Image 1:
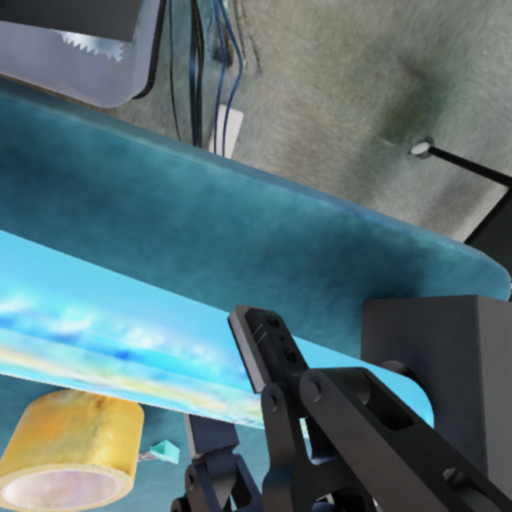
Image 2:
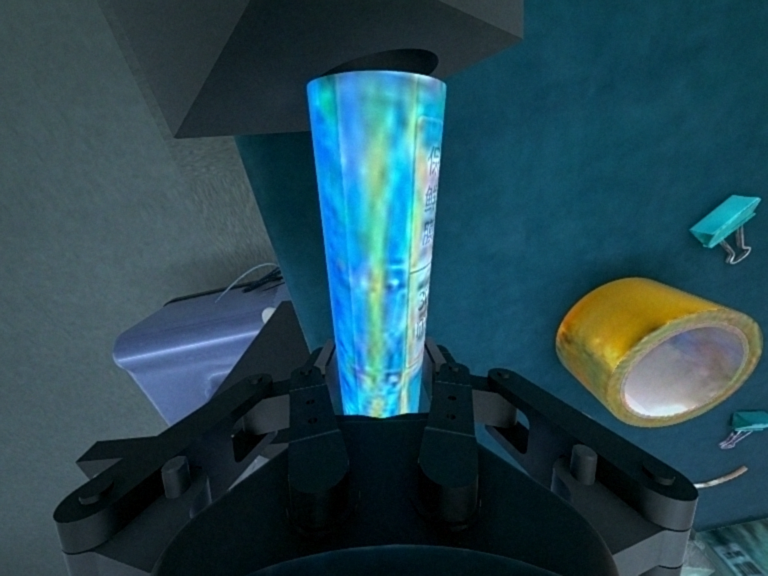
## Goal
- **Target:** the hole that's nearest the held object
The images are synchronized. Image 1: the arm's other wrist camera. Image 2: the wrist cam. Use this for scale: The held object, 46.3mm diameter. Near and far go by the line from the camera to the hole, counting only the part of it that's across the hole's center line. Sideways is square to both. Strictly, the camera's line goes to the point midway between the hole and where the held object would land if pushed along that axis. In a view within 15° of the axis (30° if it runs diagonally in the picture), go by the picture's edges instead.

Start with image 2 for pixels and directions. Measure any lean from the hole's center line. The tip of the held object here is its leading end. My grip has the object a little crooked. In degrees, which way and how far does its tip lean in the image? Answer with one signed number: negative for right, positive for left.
-12°
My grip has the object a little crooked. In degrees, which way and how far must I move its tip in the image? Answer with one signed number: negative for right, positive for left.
12°
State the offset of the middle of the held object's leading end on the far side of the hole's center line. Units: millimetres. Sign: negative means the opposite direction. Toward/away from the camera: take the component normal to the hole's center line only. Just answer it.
-9.0
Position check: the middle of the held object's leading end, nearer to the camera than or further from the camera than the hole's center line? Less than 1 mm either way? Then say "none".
nearer
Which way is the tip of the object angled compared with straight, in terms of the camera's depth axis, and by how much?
Toward the camera, 3°
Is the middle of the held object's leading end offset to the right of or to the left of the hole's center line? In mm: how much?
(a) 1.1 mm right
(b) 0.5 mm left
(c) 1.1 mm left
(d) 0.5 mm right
a
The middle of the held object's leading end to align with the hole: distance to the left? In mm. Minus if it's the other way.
1.1
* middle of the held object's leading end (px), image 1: (397,413)
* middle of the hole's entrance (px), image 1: (395,399)
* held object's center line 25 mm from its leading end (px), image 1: (369,405)
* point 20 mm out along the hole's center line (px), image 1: (371,398)
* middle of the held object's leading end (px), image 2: (376,88)
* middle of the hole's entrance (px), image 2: (372,82)
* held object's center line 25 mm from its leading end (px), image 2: (377,169)
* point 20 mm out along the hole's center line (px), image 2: (383,143)
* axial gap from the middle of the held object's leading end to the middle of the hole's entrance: 4.4 mm
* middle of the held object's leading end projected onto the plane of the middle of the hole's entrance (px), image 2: (374,72)
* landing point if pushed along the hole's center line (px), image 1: (402,413)
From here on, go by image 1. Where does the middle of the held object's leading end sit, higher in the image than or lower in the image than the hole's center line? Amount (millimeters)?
8.2 mm lower
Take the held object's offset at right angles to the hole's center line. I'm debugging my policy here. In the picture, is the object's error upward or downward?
Downward
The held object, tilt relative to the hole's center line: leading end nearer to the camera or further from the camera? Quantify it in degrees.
8° further
